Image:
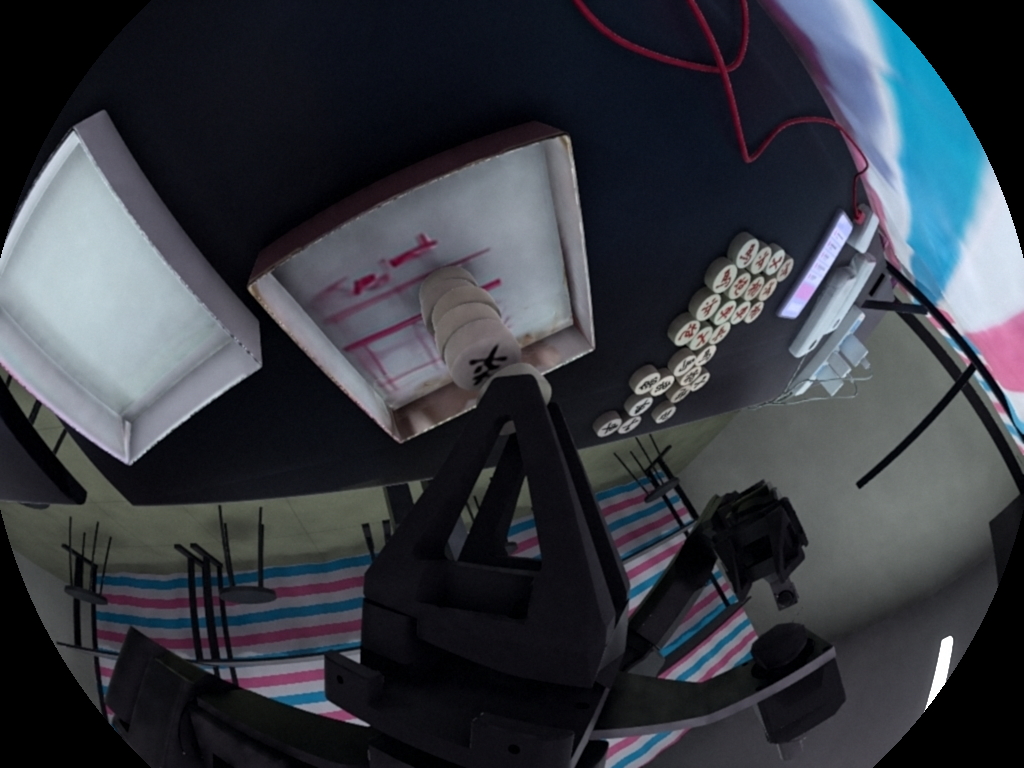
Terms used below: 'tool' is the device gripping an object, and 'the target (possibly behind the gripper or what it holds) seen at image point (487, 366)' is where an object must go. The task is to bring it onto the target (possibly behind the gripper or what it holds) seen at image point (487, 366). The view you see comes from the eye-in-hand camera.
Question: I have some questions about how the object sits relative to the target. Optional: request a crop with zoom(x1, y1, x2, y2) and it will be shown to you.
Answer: zoom(420, 270, 580, 430)
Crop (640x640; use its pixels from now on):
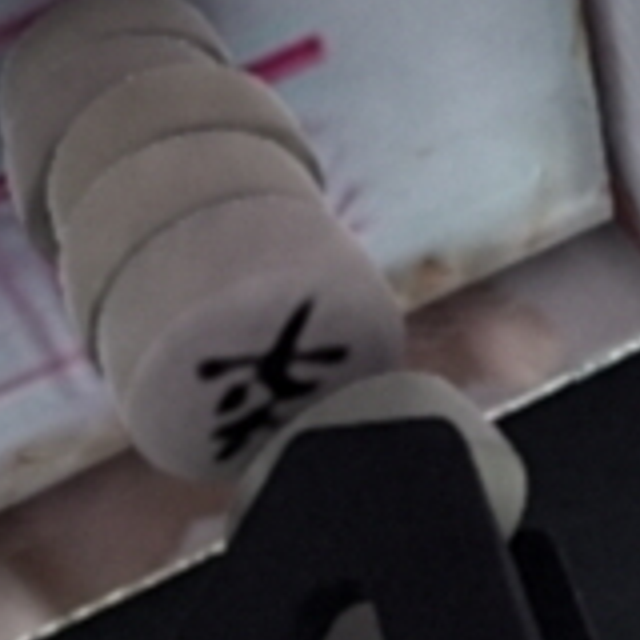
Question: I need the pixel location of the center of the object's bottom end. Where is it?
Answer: x=345, y=481
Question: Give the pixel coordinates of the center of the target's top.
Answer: x=271, y=385
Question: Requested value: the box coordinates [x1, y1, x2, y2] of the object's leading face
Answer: [219, 367, 463, 585]
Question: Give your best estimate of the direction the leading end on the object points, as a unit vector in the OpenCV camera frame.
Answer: [-0.54, -0.64, 0.54]
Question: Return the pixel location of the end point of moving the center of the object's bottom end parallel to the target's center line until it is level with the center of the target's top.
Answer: x=326, y=443
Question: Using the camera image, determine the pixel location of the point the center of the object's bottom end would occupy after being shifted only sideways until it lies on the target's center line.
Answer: x=290, y=425
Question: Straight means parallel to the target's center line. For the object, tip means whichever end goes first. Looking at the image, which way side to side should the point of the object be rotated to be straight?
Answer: Right
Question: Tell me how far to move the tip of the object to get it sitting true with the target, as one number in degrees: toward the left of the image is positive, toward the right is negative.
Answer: -10.6°
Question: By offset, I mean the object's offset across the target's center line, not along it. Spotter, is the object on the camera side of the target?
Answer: No
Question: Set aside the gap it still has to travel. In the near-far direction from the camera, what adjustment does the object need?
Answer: Move it nearer the camera.
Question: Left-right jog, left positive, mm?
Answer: 2.2 mm
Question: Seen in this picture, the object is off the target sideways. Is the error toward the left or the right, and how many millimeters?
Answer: Toward the right, 2.2 mm
